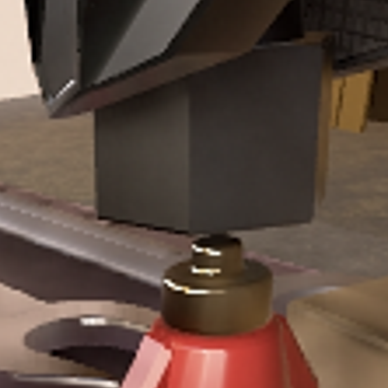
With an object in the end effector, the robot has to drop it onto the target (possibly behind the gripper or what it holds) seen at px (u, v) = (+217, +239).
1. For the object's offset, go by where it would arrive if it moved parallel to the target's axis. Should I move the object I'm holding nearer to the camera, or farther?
I should move it nearer.
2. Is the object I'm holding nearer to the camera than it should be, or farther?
It's farther than it should be.
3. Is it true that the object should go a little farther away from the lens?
No
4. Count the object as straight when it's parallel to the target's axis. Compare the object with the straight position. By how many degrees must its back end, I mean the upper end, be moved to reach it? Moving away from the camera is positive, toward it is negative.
-2°
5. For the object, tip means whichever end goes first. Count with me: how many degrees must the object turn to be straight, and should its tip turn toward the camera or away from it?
2 degrees, away from the camera.
